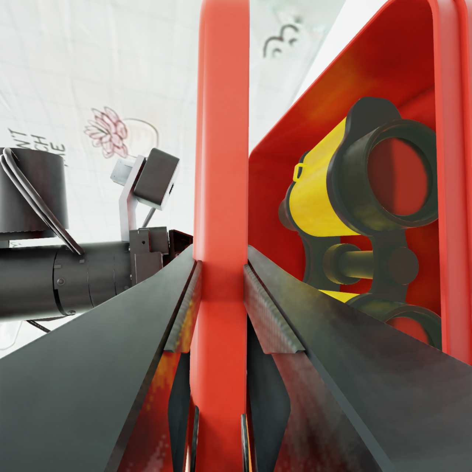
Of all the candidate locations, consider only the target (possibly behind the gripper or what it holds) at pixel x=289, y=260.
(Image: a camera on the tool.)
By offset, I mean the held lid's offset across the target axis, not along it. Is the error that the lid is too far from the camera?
Yes
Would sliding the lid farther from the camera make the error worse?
Yes
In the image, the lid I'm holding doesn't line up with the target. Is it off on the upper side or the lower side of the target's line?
lower
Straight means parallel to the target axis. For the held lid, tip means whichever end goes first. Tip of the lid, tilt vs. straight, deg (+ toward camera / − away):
14.5°
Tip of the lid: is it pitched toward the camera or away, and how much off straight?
Toward, 14.5°
